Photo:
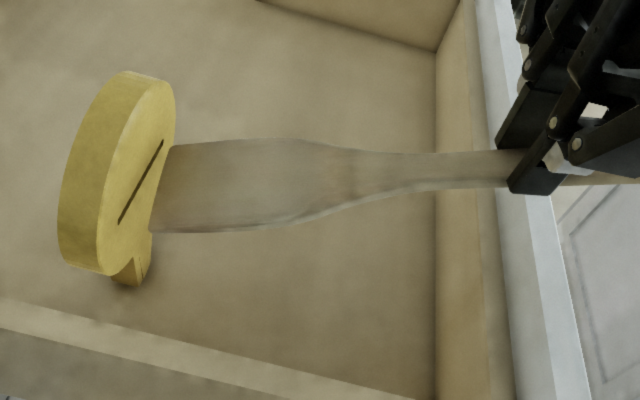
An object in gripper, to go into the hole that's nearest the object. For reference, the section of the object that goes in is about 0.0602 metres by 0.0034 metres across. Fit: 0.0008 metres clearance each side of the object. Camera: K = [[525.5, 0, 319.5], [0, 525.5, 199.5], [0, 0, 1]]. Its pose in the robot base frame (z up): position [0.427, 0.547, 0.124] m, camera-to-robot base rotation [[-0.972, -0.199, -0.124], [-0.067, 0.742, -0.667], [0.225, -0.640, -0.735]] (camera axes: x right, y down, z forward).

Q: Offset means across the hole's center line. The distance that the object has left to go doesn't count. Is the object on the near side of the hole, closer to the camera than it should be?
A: Yes

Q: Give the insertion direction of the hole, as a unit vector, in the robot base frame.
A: [1.00, -0.09, 0.00]

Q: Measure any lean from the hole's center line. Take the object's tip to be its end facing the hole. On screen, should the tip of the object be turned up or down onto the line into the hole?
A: up

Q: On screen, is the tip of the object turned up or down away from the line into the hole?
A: down

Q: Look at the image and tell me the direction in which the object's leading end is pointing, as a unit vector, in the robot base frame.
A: [0.95, 0.07, -0.30]

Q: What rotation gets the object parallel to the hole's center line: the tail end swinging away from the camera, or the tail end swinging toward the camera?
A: away

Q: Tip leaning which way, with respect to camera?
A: Away from the camera.

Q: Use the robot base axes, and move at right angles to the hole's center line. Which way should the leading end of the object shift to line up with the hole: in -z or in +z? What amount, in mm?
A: 2 mm -z

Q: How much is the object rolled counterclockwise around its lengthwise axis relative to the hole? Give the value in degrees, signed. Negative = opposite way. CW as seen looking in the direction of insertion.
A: 2

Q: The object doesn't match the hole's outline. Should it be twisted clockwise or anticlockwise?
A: clockwise

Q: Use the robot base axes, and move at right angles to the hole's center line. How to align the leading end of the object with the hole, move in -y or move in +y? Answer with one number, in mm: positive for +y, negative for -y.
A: -4
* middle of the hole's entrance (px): (142, 178)
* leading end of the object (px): (157, 187)
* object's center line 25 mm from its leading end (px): (206, 184)
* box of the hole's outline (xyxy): [117, 137, 163, 227]
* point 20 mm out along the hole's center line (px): (180, 189)
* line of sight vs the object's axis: 70 degrees
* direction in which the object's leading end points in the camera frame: [-1.00, 0.05, 0.06]
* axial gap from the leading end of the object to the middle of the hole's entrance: 10 mm
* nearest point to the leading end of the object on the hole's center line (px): (160, 184)
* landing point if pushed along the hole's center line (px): (139, 181)
